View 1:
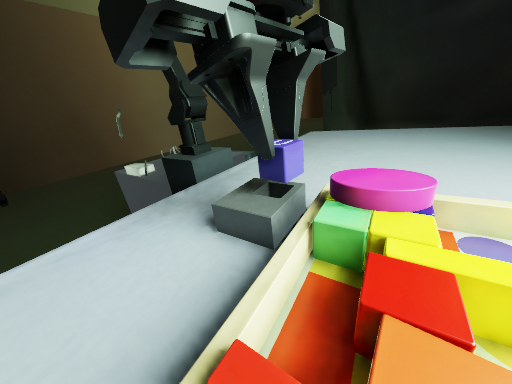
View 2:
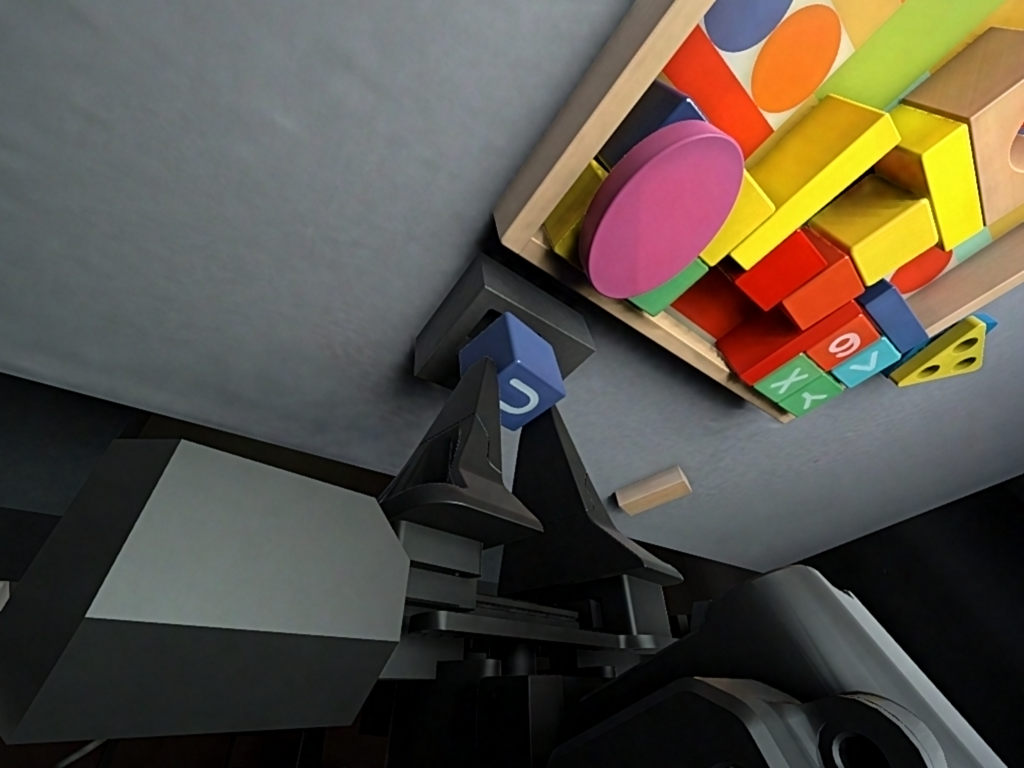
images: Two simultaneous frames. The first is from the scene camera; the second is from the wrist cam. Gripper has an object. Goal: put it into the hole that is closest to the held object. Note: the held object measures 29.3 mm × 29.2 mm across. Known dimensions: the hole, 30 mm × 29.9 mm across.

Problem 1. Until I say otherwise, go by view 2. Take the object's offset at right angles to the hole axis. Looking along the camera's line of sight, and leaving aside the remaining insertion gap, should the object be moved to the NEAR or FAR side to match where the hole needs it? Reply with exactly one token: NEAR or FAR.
FAR
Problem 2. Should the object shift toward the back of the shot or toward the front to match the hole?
Toward the back
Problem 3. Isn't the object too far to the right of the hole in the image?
Yes
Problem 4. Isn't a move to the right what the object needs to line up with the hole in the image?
No
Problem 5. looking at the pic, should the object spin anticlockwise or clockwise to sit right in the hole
anticlockwise
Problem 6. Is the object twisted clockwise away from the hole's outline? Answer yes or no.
Yes
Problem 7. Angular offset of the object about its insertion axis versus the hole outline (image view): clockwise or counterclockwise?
clockwise
